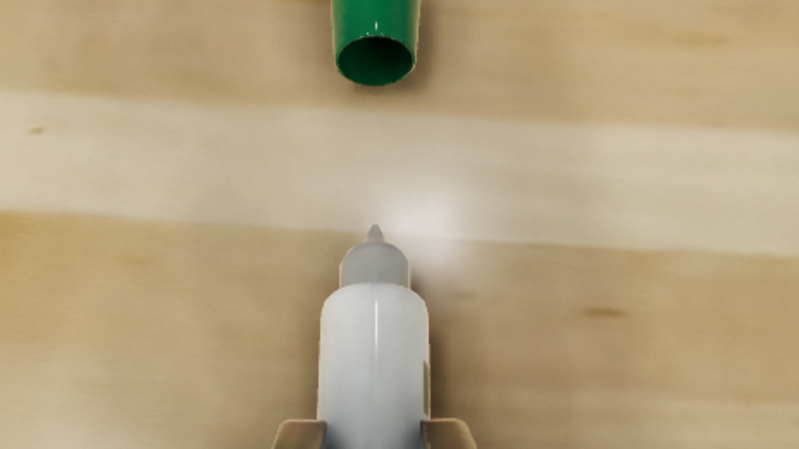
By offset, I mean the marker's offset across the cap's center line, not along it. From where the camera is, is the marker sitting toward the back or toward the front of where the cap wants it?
back

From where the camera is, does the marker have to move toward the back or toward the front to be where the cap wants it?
front

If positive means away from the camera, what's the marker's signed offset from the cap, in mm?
+2.0 mm

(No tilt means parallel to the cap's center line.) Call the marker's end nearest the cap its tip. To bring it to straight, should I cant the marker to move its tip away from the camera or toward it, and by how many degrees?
Tip toward the camera, 3°

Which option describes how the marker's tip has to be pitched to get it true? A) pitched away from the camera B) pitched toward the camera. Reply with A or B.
B

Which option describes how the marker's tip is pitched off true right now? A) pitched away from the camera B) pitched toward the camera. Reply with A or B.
A
